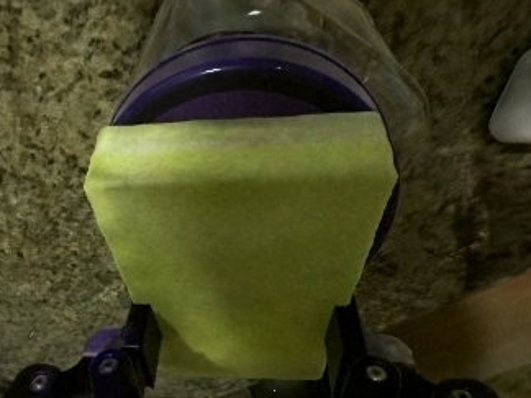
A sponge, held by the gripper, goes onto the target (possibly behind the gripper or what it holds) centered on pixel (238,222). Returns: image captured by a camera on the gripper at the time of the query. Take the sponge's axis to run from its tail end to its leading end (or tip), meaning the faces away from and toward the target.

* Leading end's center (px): (238, 260)
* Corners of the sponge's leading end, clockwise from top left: (96, 123), (385, 106), (317, 336), (168, 333)
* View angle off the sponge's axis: 53°
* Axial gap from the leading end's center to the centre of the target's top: 2.0 cm
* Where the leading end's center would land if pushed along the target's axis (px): (239, 225)

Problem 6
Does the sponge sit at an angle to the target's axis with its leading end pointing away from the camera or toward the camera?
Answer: Toward

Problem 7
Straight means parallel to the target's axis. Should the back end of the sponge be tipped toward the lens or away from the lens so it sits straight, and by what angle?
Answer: Toward the lens, 11°

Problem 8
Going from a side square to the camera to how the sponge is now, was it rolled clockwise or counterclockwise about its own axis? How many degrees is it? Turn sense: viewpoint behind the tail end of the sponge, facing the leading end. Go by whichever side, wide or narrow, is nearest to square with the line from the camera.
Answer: 2° counterclockwise

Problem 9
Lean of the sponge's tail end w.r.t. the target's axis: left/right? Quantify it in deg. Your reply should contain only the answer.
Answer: 1° right

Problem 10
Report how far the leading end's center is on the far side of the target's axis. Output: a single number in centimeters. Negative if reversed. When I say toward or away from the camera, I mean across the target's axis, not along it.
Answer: 0.1
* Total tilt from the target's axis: 11°
